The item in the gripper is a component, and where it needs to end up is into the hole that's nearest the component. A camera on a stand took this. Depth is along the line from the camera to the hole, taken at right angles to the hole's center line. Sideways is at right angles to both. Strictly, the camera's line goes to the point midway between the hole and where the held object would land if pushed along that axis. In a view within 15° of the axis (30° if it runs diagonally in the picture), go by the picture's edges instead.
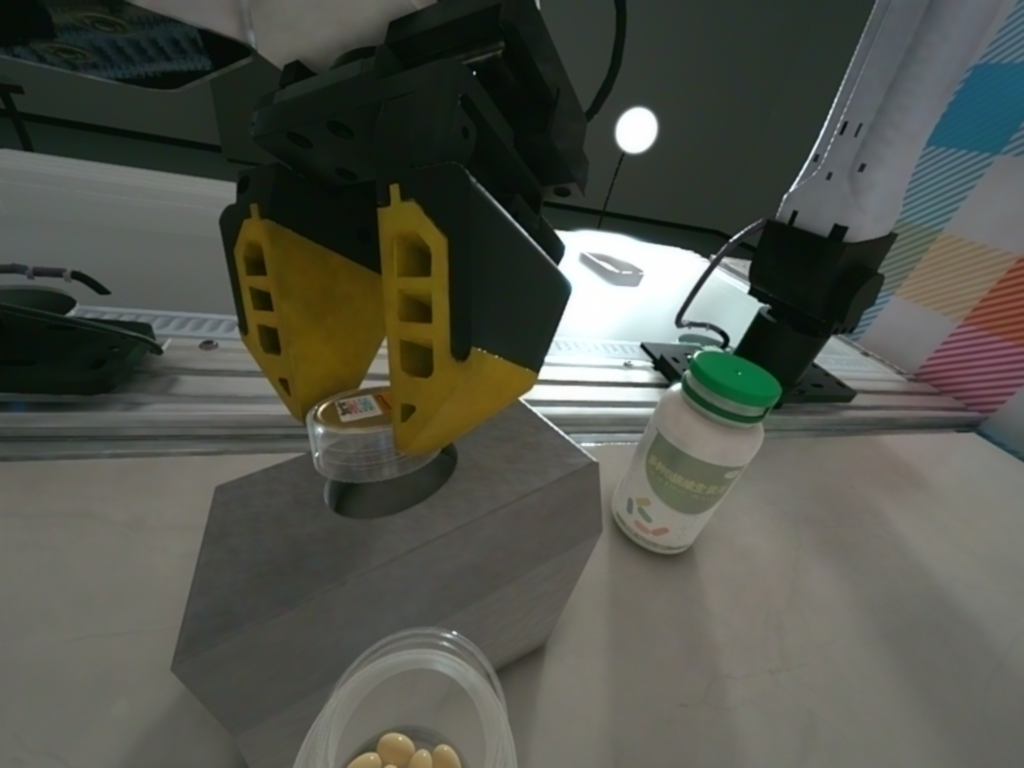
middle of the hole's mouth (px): (392, 468)
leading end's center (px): (381, 448)
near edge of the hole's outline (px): (407, 509)
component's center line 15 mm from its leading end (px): (375, 405)
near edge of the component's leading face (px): (392, 478)
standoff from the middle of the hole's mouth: 7 mm
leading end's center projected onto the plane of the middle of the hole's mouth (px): (387, 466)
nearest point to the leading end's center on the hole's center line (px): (386, 450)
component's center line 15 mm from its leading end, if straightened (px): (366, 408)
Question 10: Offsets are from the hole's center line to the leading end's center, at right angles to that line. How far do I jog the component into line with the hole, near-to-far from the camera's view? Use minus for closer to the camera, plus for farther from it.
-2 mm
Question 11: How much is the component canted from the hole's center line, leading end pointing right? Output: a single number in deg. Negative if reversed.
-10
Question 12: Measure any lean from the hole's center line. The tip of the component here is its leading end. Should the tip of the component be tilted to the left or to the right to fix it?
The tip should be tilted to the right.
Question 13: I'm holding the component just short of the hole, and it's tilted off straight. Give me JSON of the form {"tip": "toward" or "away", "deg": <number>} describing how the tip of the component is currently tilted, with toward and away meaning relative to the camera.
{"tip": "toward", "deg": 4}
